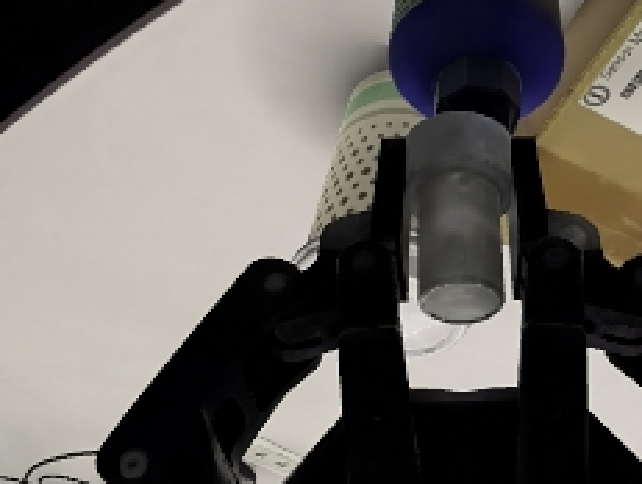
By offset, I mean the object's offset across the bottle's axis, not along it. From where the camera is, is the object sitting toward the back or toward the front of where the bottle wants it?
back

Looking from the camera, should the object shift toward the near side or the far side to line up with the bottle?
Near side

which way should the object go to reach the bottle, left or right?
right

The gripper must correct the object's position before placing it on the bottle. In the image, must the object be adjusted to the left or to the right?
To the right

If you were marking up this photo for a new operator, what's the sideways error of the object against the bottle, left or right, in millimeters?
Left, 5.0 mm
